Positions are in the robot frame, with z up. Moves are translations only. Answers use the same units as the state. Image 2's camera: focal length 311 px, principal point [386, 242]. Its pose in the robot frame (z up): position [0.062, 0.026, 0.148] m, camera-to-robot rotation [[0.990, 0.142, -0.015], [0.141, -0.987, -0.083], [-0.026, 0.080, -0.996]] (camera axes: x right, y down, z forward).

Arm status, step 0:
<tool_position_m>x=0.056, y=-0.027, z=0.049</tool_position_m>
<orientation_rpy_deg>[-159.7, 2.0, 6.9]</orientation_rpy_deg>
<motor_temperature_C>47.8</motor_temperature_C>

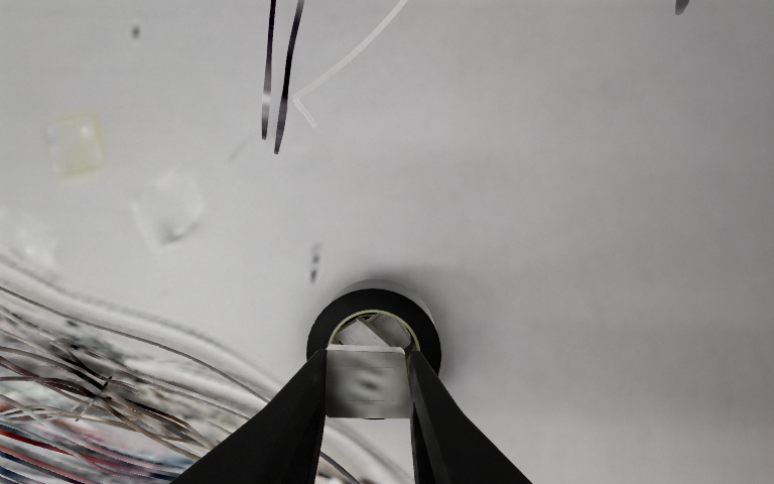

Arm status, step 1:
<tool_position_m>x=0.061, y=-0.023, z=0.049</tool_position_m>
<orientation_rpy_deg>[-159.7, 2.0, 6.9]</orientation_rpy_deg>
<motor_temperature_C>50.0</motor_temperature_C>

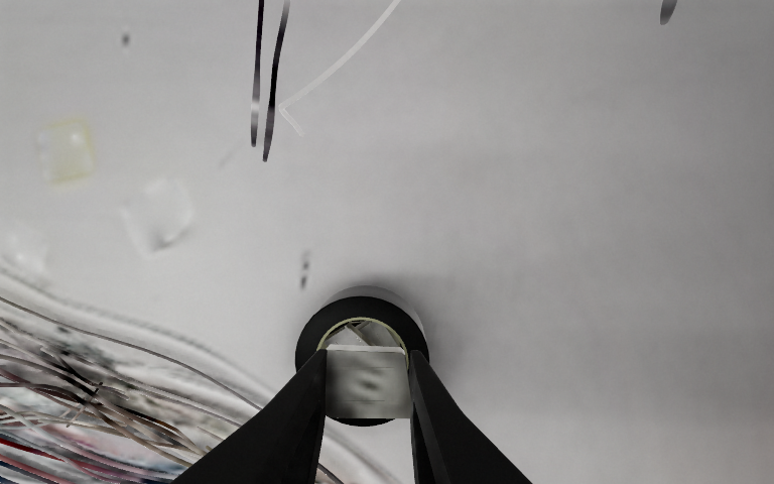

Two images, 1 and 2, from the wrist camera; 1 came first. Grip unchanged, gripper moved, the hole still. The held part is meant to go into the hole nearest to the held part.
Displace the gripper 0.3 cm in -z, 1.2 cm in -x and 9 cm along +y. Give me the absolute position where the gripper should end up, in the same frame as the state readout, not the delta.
x=0.049, y=0.067, z=0.046
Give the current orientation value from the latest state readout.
[-159.7, 2.0, 6.9]
